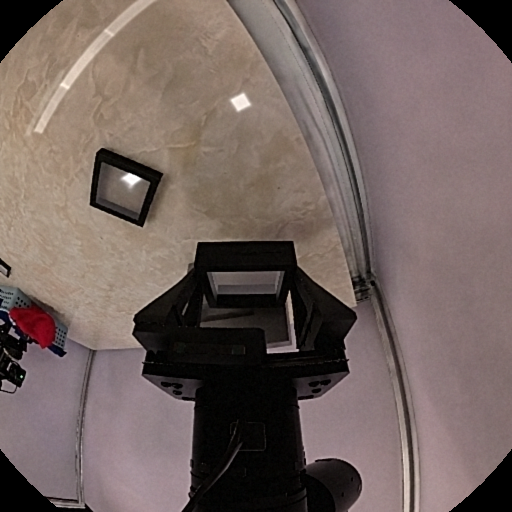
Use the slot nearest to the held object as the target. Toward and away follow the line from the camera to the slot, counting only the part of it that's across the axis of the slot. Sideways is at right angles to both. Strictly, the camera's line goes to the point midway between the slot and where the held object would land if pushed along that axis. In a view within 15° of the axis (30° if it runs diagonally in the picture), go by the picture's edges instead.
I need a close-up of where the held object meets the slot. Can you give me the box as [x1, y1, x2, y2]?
[150, 200, 400, 450]
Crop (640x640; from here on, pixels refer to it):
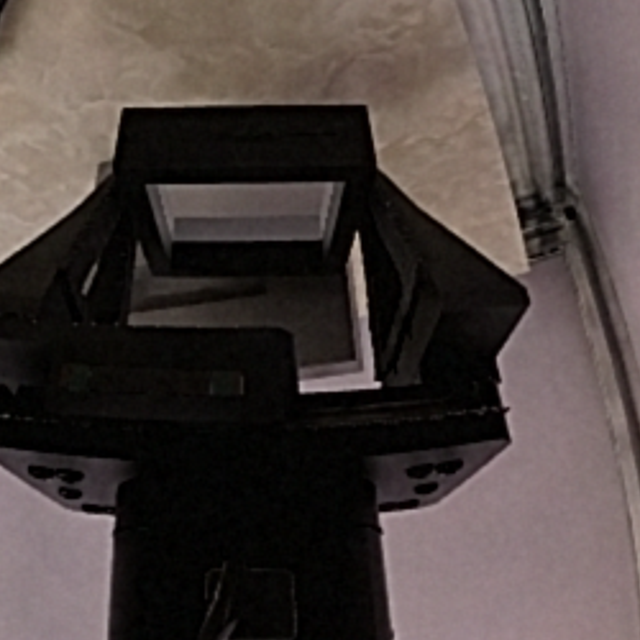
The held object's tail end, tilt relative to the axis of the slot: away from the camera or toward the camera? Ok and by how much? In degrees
Toward, 15°
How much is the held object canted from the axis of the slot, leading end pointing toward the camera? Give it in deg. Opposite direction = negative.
-15
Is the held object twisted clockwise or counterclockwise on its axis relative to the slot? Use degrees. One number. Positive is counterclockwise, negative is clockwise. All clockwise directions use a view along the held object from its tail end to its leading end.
0
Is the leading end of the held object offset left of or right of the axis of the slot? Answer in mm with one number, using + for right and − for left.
25.9
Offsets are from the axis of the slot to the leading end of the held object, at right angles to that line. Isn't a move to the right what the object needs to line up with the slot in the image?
No
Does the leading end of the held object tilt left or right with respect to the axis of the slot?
Left
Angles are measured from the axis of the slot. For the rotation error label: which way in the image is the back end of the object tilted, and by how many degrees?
Right, 14°
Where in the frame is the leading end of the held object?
[247, 251]
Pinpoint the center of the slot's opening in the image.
[184, 281]
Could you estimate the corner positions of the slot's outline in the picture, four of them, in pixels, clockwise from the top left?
[115, 269], [265, 243], [267, 293], [109, 315]
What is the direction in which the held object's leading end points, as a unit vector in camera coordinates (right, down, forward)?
[-0.02, 0.61, 0.79]
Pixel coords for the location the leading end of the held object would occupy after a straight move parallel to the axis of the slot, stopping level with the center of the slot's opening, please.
[261, 268]
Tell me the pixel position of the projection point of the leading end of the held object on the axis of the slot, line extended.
[168, 265]
